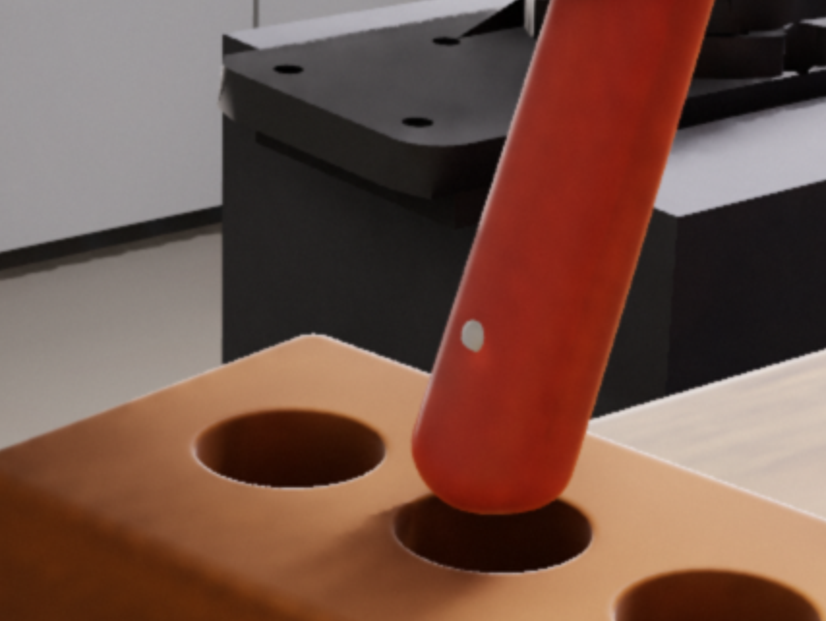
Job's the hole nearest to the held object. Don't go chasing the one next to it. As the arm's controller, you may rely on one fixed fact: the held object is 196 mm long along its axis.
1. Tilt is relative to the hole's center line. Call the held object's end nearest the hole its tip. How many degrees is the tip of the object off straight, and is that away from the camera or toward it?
4°, toward the camera

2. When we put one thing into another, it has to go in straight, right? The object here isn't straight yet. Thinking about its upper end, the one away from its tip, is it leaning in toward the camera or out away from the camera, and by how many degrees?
Out away from the camera, 4 degrees.

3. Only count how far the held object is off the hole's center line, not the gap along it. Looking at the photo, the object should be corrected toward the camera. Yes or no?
Yes

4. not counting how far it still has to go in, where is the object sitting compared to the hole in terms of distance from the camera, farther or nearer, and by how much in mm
farther, 1.7 mm

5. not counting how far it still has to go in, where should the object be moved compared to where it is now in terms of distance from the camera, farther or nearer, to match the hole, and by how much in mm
nearer, 1.7 mm

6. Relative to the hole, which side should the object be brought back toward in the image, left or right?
Right

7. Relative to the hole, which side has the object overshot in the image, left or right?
Left

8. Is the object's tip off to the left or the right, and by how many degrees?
The left, 11°

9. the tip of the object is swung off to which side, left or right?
left

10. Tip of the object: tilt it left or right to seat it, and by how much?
Right by 11°
